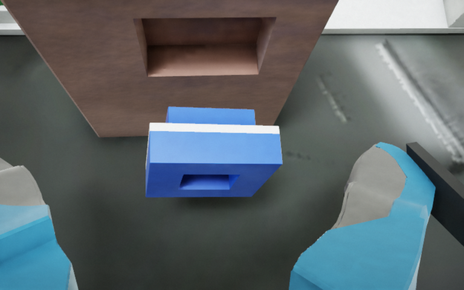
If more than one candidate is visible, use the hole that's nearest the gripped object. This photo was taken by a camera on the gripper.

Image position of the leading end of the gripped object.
[205, 124]
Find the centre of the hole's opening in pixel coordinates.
[204, 50]
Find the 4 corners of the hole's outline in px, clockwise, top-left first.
[132, 18], [276, 17], [258, 74], [147, 76]
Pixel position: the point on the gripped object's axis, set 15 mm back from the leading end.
[207, 161]
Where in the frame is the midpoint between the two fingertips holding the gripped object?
[208, 176]
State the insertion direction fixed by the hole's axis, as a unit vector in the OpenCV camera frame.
[-0.05, -0.96, 0.26]
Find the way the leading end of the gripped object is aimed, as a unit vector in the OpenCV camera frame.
[-0.06, -0.94, 0.35]
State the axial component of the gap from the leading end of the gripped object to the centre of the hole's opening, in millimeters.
22.0
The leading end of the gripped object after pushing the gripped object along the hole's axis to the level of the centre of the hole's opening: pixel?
[203, 71]
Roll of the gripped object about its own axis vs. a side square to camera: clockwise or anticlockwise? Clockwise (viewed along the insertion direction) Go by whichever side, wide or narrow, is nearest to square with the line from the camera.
Clockwise
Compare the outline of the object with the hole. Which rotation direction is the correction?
Counterclockwise
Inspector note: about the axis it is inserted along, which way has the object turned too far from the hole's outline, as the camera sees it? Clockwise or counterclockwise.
clockwise
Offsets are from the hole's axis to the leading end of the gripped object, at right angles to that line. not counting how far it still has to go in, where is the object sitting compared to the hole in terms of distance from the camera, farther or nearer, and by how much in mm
farther, 18.6 mm
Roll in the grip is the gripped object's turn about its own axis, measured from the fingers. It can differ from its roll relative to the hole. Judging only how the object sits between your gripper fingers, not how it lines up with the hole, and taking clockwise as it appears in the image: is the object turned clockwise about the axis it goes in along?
Yes
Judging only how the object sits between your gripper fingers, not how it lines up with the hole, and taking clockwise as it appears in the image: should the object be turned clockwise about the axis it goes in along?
No
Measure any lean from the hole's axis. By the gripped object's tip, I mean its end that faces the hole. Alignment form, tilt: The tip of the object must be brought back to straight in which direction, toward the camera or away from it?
The tip must be brought back 5.3° toward the camera.
